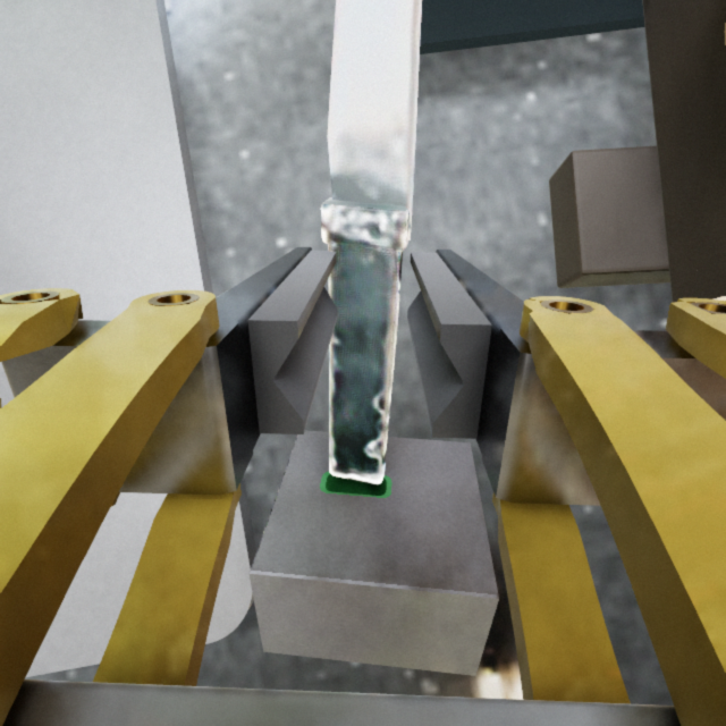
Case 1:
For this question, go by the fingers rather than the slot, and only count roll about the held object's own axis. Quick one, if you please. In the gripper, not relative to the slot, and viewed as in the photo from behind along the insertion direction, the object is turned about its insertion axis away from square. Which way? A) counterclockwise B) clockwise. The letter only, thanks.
B
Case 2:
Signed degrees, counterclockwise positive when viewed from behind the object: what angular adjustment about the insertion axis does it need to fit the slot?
+8
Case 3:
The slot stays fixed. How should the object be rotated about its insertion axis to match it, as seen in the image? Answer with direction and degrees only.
counterclockwise 8 degrees
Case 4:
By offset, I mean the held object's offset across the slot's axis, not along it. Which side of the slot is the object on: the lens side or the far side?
the far side
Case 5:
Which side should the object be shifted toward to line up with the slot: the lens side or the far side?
the lens side
